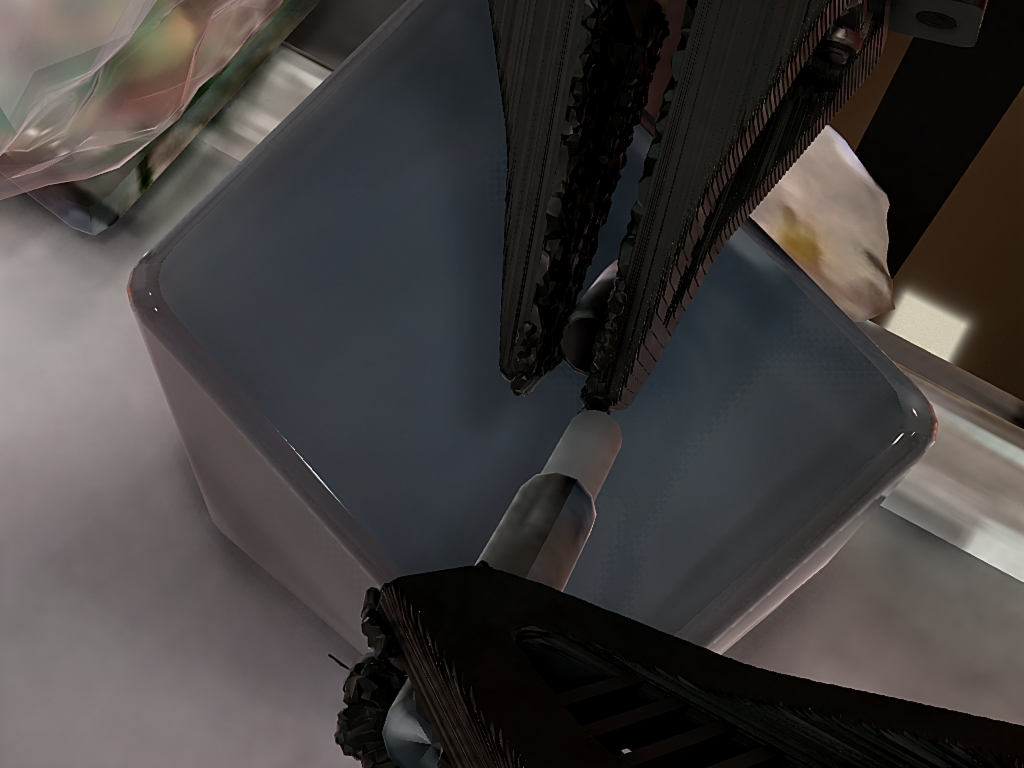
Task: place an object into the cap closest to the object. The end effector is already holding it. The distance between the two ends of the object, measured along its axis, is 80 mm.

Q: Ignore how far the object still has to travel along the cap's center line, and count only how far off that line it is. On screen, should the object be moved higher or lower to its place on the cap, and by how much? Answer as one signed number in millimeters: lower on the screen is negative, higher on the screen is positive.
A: +6.3 mm
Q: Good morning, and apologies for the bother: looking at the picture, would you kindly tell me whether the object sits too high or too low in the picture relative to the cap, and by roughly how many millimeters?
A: Too low, by 6.3 mm
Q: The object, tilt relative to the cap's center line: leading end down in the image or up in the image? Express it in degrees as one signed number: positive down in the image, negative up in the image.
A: 2
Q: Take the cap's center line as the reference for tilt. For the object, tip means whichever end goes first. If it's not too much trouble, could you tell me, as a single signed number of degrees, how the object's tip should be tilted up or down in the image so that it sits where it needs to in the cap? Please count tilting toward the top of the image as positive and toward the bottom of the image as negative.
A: +2°
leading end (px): [594, 436]
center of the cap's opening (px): [591, 345]
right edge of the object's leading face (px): [622, 439]
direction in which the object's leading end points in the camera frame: [0.24, -0.35, 0.91]
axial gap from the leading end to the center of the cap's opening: 17.7 mm
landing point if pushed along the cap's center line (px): [625, 388]
